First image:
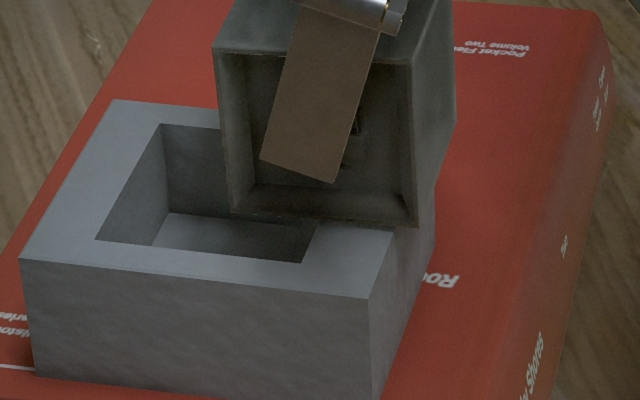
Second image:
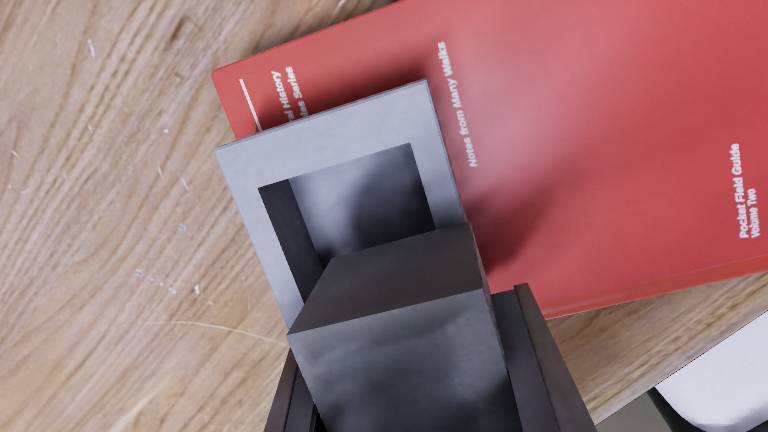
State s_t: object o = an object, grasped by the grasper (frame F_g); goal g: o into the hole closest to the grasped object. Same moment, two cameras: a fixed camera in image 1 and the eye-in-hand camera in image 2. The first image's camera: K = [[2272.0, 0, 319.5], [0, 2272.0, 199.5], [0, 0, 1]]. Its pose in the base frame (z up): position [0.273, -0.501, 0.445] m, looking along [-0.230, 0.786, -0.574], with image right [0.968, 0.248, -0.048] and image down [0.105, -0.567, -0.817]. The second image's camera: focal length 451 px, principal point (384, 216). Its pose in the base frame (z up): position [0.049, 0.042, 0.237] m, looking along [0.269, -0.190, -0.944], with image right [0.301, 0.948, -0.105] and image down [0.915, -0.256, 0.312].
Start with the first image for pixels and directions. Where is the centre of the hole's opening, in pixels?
(226, 190)

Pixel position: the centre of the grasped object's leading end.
(346, 165)

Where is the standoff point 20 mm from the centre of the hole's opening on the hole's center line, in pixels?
(221, 130)

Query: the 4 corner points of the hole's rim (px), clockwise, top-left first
(159, 123), (353, 142), (301, 263), (93, 239)

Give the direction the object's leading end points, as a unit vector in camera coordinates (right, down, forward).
[0.07, 0.82, 0.58]

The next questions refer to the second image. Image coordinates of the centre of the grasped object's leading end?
(419, 303)

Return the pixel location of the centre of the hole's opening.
(356, 239)

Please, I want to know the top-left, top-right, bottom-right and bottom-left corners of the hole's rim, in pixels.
(257, 187), (410, 142), (454, 289), (311, 322)

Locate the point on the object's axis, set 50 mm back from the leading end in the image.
(411, 388)

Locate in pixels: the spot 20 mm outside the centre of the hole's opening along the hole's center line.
(347, 261)

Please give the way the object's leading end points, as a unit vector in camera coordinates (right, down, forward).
[0.12, -0.30, 0.95]

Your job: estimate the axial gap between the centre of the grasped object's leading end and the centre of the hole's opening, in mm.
1.7 mm

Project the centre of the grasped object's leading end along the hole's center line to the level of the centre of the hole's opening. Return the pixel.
(419, 301)

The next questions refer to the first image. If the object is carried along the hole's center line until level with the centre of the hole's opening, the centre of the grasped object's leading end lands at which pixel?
(346, 170)

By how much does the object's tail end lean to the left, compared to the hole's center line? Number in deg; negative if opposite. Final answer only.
1.2

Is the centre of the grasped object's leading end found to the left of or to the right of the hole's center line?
Right

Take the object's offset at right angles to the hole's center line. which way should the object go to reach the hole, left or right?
left

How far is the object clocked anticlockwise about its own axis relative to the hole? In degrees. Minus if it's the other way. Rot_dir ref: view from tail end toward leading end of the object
0.9

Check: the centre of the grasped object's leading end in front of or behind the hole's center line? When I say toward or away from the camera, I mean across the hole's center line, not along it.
Behind

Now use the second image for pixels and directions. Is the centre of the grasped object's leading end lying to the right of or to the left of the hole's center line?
Right

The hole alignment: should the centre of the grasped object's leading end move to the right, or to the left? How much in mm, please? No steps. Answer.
Left, 28.6 mm
